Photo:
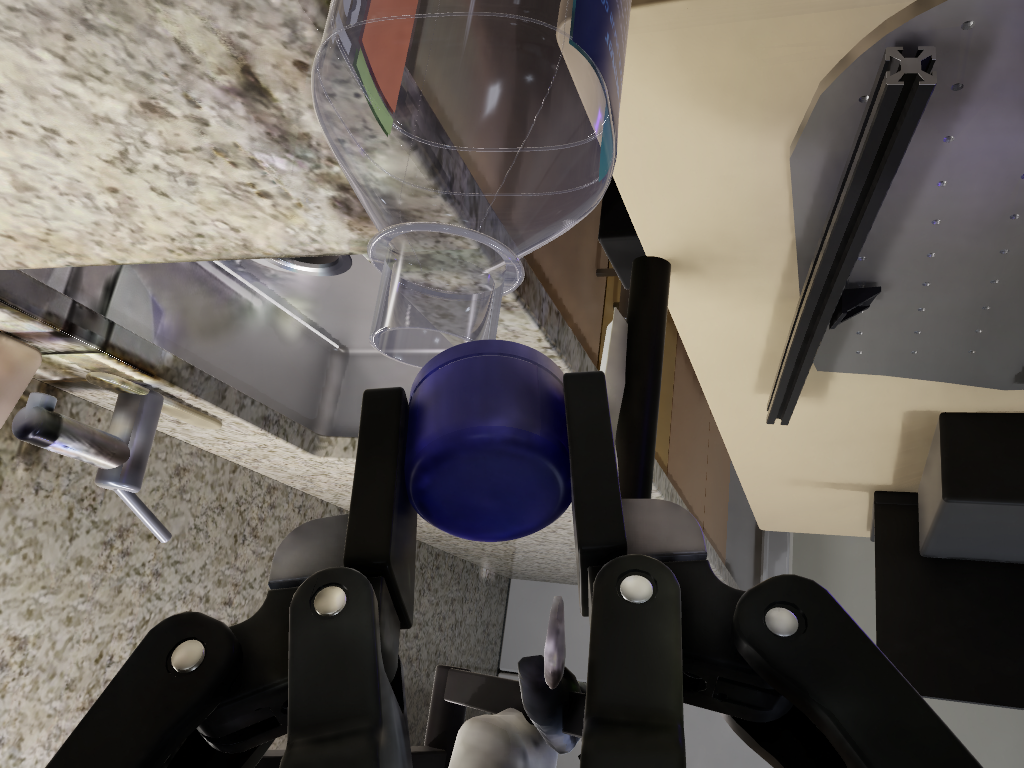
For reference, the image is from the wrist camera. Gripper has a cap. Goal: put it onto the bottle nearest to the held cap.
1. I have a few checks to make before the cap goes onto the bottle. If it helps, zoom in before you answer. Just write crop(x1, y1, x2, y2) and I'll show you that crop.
crop(190, 90, 710, 610)
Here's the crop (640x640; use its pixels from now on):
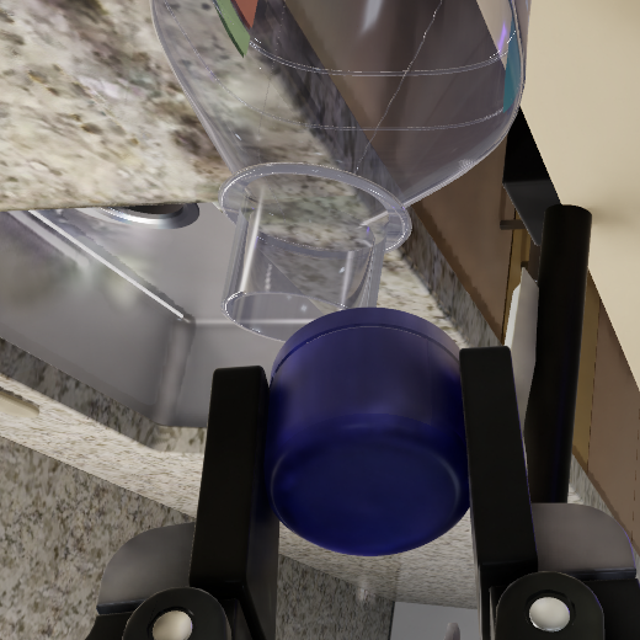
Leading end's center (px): [370, 384]
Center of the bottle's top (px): [296, 320]
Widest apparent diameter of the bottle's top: 154 px
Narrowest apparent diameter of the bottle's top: 52 px
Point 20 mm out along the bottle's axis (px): [276, 437]
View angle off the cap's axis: 42°
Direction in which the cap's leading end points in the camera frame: [-0.02, -0.66, 0.75]
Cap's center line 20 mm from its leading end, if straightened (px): [351, 511]
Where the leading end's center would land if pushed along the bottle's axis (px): [380, 317]
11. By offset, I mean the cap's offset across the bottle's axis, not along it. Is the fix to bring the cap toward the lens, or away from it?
Away from the lens, 7.5 mm.
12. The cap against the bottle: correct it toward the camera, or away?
away
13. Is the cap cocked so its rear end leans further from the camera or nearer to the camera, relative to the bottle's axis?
Nearer
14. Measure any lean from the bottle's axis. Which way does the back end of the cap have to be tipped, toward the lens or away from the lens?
Away from the lens
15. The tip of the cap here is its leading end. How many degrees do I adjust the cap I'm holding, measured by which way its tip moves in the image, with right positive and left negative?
4°
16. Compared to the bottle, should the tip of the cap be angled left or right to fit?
Right.
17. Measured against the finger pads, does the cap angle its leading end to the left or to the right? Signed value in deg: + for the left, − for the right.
0
